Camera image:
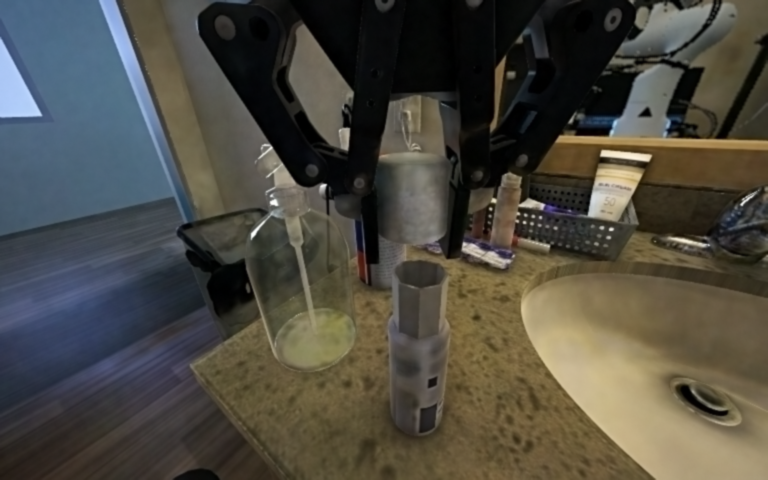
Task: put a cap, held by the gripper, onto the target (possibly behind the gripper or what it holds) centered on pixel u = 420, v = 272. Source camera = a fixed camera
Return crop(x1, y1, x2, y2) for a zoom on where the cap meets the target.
crop(330, 110, 540, 320)
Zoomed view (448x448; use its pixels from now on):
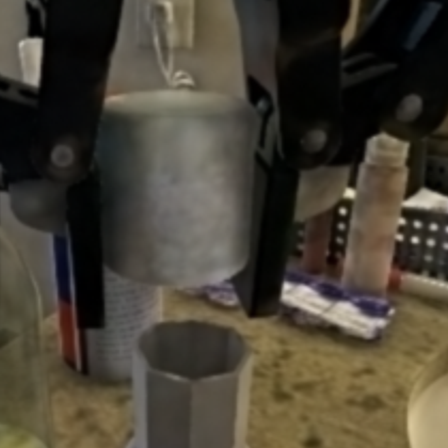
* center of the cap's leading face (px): (172, 257)
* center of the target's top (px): (192, 347)
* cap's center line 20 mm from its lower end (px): (175, 177)
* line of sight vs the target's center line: 57.0°
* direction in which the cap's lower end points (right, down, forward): [0.02, 0.89, 0.45]
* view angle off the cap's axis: 65.0°
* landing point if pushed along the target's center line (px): (171, 336)
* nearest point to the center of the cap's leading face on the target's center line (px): (194, 266)
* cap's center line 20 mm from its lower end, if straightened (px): (174, 176)

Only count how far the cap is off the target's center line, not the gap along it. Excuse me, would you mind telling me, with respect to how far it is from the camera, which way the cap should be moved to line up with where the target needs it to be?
Nearer the camera

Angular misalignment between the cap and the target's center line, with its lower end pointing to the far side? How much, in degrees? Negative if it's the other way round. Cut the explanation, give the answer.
0.7

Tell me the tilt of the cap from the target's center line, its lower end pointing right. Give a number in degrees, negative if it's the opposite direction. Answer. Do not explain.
-0.8
